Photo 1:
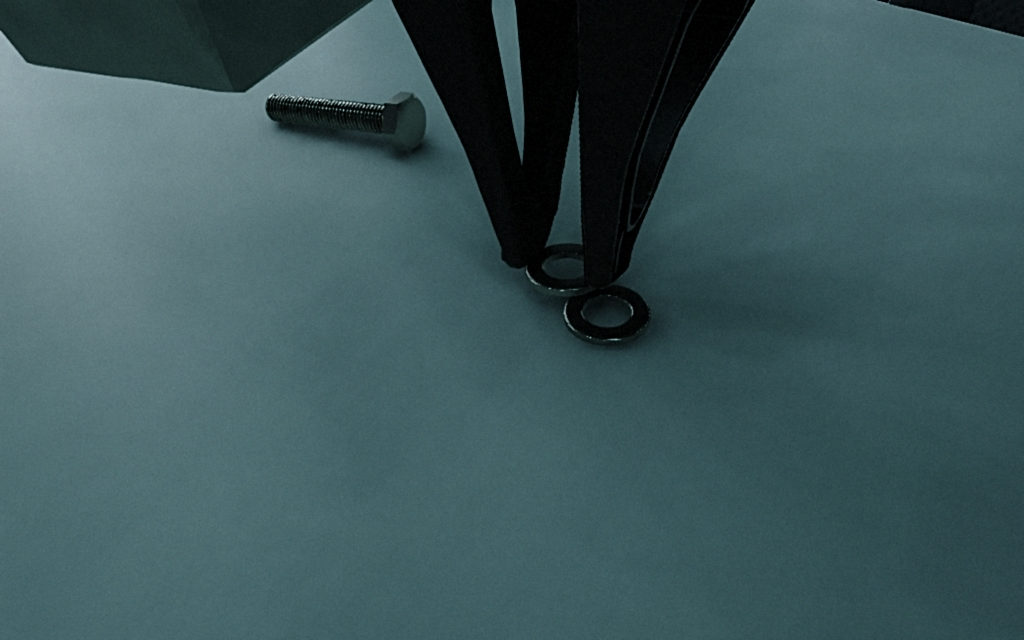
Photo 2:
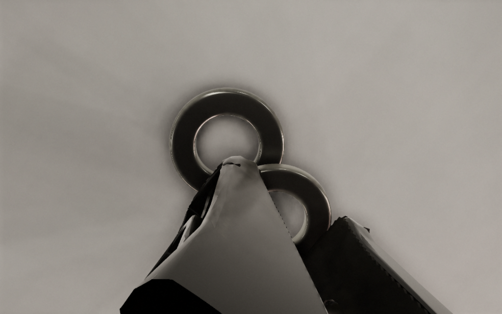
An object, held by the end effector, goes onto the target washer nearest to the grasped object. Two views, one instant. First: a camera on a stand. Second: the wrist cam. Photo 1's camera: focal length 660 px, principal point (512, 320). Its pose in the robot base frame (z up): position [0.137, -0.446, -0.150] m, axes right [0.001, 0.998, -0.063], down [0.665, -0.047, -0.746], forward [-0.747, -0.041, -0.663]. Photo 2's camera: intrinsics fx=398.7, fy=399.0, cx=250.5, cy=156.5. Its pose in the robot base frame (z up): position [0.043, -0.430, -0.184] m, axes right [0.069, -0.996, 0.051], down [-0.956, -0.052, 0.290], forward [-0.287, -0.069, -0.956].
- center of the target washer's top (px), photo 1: (606, 310)
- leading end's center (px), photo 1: (566, 271)
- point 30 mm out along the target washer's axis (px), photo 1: (612, 193)
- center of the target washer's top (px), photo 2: (227, 147)
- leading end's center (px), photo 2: (272, 217)
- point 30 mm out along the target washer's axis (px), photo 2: (225, 231)
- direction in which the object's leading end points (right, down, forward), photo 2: [-0.06, -0.34, 0.94]
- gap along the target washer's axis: 2.9 mm
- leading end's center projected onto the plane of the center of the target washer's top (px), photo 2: (271, 210)
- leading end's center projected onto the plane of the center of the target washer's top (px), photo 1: (566, 281)

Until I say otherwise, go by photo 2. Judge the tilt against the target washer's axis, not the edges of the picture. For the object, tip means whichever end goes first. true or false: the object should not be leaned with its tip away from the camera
false

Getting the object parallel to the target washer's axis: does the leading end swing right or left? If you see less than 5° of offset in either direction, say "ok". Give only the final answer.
ok

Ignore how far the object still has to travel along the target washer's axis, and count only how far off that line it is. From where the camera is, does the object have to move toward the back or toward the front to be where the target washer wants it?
front

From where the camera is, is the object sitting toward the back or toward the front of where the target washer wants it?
back

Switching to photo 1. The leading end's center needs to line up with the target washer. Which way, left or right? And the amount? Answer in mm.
9.3 mm right

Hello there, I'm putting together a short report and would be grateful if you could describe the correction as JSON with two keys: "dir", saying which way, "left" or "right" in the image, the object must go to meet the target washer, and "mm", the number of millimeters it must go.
{"dir": "right", "mm": 9.3}
